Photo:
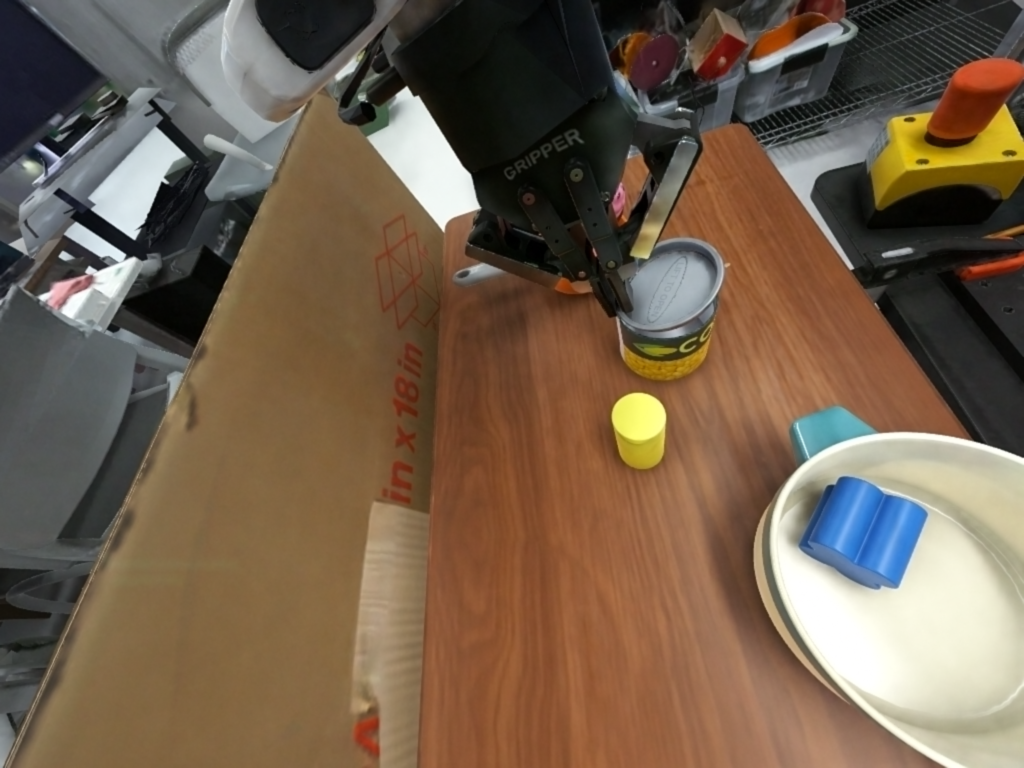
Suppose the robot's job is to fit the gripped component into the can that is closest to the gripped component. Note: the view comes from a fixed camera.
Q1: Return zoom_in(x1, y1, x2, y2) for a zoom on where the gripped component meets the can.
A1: zoom_in(580, 220, 800, 440)
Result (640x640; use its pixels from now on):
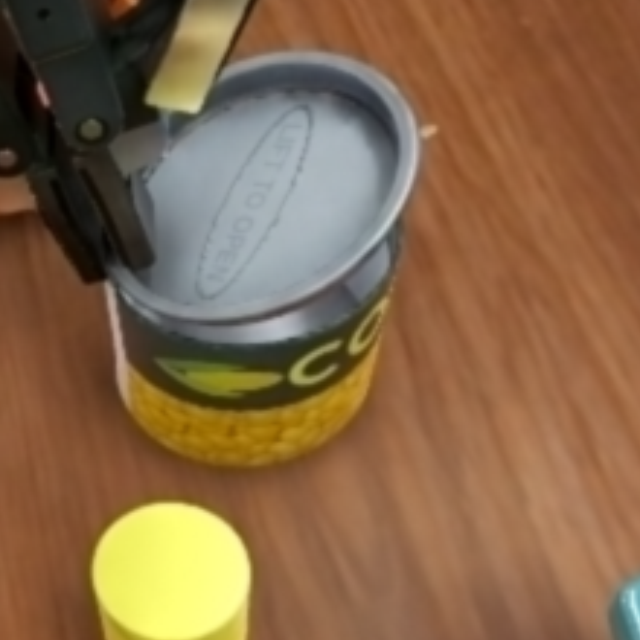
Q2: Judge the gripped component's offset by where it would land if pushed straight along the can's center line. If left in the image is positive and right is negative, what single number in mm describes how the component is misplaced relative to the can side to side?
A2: -2.1 mm
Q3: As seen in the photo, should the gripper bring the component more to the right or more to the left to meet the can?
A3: It should bring it more to the left.
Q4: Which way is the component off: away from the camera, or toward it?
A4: toward
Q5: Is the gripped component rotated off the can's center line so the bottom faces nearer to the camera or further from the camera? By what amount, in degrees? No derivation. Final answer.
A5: further, 5.7 deg
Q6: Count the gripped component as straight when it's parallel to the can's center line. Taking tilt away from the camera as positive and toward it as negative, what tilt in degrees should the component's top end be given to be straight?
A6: +5.7°
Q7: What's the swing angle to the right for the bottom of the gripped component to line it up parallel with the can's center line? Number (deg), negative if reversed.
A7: -17.3
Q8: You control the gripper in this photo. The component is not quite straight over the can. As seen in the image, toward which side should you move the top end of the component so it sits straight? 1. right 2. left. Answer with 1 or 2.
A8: 1
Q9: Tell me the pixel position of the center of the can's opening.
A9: (245, 233)
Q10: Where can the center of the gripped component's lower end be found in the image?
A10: (257, 206)
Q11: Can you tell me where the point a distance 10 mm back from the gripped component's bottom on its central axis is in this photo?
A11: (243, 180)
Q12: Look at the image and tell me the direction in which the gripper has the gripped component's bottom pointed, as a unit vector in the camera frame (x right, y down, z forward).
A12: [0.59, 0.37, 0.72]
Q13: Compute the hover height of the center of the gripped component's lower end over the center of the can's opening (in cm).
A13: 1.20 cm
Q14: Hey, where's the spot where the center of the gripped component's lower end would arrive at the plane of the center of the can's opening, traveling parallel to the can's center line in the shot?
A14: (255, 241)
